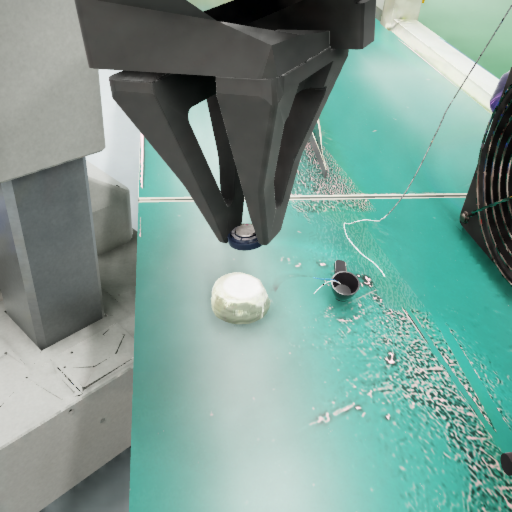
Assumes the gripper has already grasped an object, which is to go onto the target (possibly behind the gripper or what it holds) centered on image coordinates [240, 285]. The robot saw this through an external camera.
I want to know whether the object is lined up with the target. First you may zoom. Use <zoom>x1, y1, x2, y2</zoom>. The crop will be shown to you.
<zoom>160, 210, 290, 340</zoom>
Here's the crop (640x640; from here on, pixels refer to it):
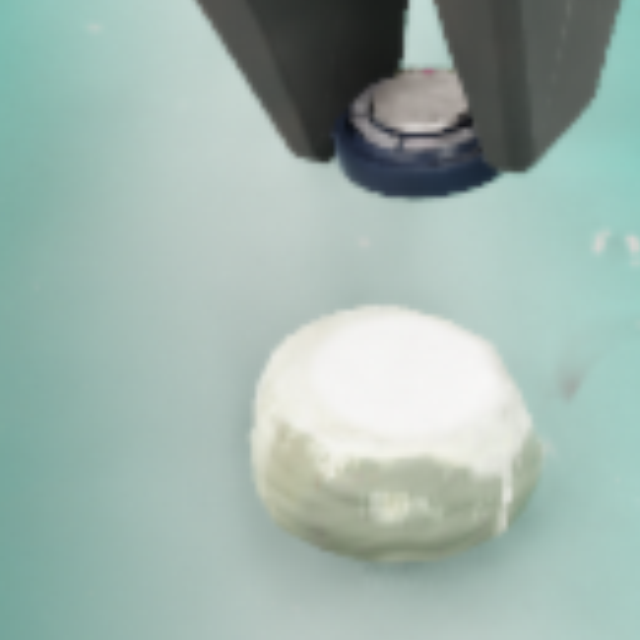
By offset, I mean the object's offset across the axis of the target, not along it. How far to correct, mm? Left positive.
1.6 mm
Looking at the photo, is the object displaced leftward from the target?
No
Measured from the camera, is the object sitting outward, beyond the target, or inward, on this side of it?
Inward
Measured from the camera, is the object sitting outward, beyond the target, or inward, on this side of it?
Inward
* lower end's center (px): (429, 147)
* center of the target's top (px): (394, 372)
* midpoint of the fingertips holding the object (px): (443, 134)
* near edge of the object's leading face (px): (425, 200)
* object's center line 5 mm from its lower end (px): (424, 96)
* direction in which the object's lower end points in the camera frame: [0.08, 0.82, 0.56]
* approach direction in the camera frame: [-0.07, 0.80, 0.60]
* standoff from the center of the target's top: 29.4 mm
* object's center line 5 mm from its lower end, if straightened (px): (433, 98)
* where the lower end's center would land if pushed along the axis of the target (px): (408, 412)
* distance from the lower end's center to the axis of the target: 5.6 mm
